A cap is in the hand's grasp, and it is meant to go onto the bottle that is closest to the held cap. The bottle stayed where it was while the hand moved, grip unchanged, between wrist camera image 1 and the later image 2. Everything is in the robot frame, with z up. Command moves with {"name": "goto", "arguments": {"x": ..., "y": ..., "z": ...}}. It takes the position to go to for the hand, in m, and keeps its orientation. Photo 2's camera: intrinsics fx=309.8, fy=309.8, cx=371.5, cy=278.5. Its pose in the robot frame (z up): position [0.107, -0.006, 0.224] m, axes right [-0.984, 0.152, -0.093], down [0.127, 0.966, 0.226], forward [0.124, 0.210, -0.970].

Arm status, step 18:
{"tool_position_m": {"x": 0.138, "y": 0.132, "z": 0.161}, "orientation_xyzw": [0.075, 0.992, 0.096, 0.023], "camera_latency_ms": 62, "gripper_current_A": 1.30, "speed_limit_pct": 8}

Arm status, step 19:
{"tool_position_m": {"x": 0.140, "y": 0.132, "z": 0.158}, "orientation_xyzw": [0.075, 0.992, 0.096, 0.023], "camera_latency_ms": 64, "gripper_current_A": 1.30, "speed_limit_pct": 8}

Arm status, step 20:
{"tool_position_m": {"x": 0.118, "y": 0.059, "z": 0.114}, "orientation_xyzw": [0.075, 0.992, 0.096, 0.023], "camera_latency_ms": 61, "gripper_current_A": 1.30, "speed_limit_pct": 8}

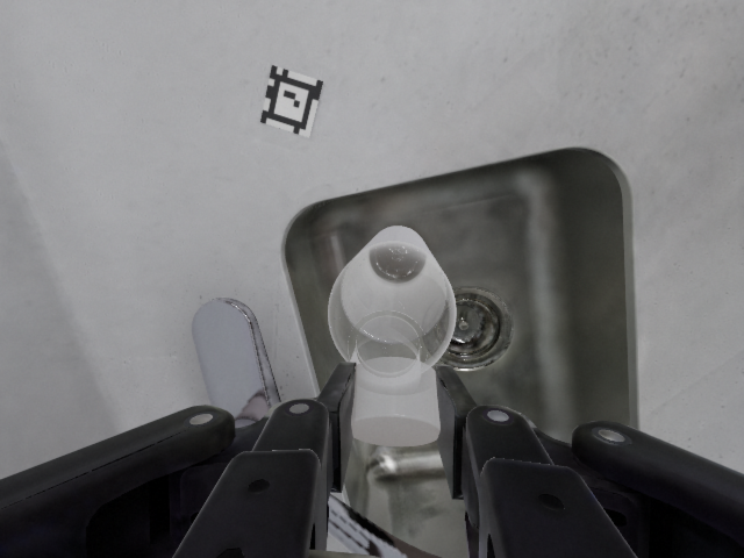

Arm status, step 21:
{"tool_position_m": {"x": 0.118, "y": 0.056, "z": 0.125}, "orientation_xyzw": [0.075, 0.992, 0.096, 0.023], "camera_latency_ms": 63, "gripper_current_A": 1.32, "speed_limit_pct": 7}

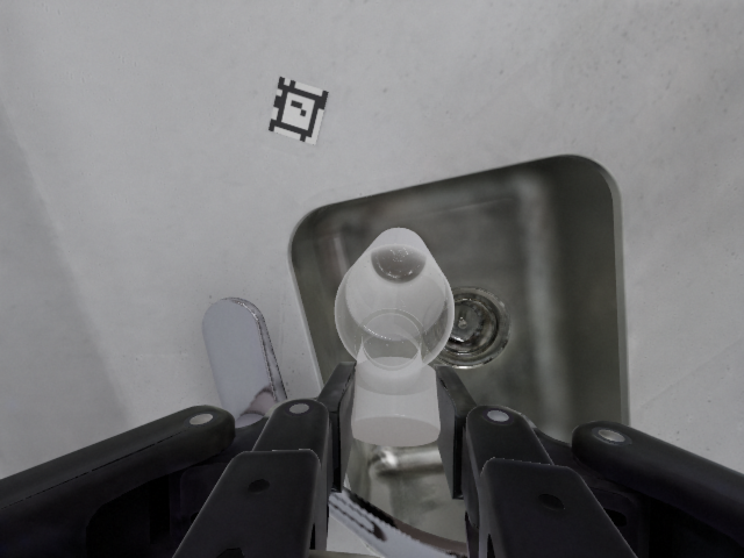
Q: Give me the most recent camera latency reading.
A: 63 ms
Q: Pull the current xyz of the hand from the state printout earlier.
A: {"x": 0.118, "y": 0.056, "z": 0.125}
